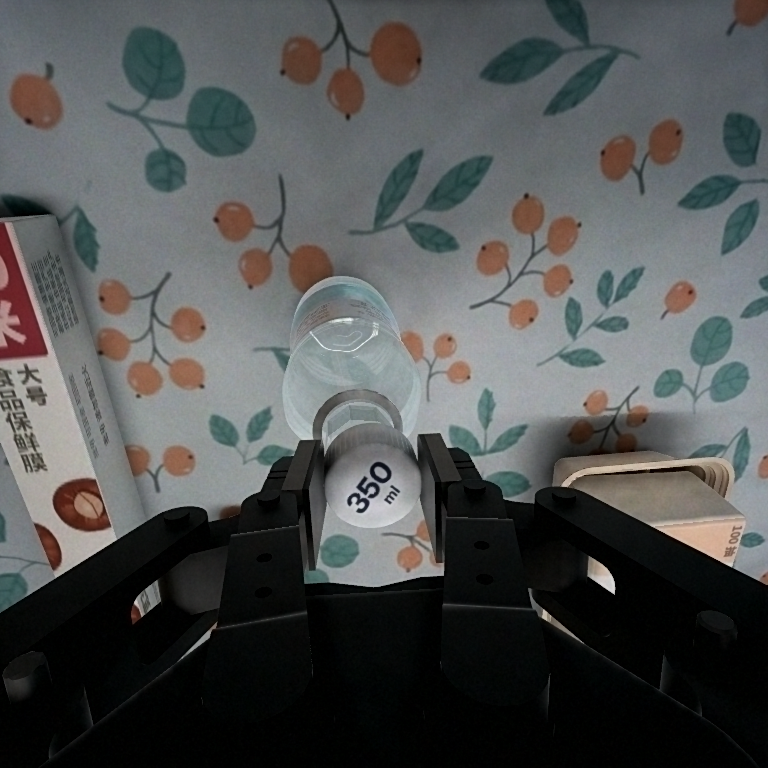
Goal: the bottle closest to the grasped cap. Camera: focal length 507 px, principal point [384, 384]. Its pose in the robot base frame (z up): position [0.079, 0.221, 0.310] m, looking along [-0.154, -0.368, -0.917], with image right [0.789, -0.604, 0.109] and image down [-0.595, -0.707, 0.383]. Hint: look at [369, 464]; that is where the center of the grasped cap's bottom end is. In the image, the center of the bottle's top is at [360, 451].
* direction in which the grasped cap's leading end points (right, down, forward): [-0.11, -0.35, 0.93]
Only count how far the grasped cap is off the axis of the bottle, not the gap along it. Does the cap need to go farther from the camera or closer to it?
Closer to the camera, by 2 mm.
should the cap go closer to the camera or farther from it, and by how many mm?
closer to the camera, 2 mm
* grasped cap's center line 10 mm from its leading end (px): [372, 480]
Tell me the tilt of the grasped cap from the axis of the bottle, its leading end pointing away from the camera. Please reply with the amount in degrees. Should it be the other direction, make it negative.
1.9
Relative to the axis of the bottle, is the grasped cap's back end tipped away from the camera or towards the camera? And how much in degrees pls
towards, 1.9 degrees
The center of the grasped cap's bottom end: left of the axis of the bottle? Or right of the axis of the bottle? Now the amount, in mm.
right, 2 mm
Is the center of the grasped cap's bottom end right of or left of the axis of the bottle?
right
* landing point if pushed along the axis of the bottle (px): [368, 454]
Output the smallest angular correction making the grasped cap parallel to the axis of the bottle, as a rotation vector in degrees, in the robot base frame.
[2, -1, 0]
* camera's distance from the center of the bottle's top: 17.0 cm
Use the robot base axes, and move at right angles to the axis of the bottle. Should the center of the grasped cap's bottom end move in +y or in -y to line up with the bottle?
+y
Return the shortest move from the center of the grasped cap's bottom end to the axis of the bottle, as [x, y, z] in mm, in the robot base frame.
[-1.2, 2.5, 0.0]
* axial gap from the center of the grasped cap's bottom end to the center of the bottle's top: 6 mm
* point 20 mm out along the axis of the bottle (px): [365, 485]
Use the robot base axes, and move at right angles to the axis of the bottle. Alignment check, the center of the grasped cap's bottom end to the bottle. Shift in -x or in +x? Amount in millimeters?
-x, 1 mm
